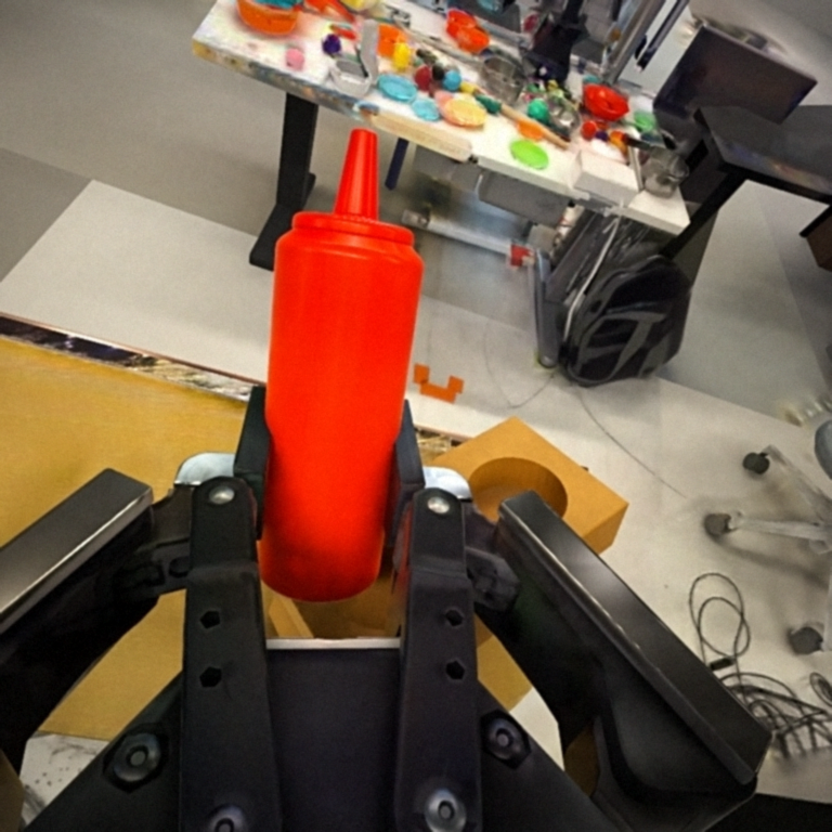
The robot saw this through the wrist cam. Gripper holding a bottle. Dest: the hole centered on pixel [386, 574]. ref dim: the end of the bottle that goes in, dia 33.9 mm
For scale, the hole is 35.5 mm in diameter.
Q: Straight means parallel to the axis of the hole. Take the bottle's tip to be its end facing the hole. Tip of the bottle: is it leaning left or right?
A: Left.

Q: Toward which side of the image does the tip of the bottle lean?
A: Left

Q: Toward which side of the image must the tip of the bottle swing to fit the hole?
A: Right

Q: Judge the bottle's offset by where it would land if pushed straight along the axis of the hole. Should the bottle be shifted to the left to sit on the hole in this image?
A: No

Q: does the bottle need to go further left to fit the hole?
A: no

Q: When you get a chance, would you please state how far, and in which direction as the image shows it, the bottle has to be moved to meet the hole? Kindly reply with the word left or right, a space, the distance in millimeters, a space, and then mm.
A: right 19.2 mm

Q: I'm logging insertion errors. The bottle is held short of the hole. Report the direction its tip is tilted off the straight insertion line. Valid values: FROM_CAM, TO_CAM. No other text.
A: TO_CAM

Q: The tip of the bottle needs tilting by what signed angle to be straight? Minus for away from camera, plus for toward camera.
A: -24°

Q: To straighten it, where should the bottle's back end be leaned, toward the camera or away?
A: It should be leaned toward the camera.

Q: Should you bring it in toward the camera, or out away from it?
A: Out away from it
